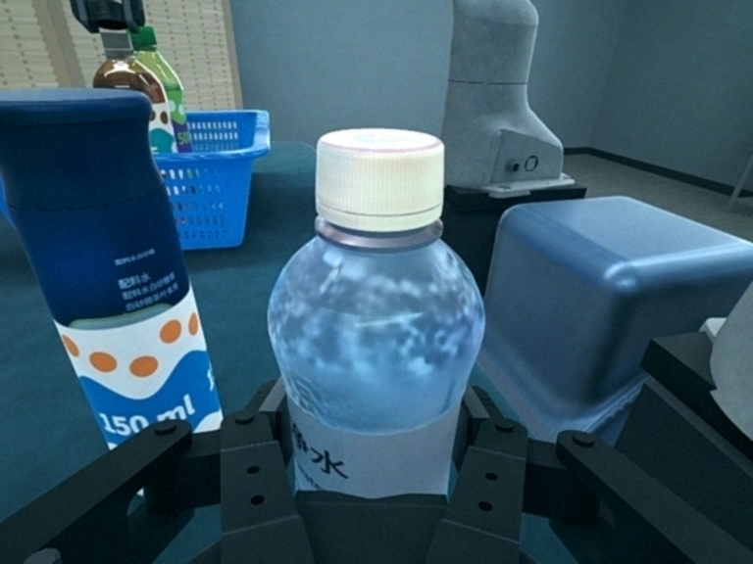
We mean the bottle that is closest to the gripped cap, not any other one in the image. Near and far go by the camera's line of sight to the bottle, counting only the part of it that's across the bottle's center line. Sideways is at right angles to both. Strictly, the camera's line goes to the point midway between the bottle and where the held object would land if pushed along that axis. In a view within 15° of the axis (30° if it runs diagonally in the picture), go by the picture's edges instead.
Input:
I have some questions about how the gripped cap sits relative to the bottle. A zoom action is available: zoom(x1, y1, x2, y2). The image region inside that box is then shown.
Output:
zoom(60, 0, 160, 100)
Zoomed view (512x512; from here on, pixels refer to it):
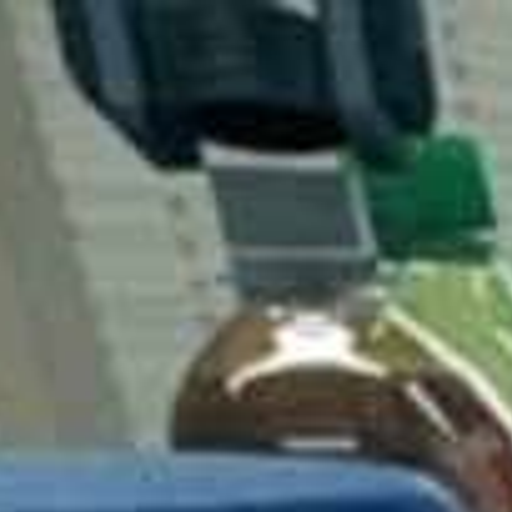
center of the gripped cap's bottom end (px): [264, 127]
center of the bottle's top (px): [282, 169]
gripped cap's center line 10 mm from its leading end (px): [250, 64]
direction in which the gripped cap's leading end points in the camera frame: [0.07, 0.96, 0.26]
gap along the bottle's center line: 6.3 mm
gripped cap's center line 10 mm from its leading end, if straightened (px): [247, 61]
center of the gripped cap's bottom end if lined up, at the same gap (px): [272, 129]
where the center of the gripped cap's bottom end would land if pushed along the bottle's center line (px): [274, 168]
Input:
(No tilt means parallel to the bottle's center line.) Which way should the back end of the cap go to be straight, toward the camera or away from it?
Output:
Toward the camera, by 15.3°.
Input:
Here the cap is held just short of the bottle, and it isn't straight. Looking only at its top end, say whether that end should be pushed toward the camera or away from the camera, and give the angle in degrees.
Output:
Toward the camera, 15.3°
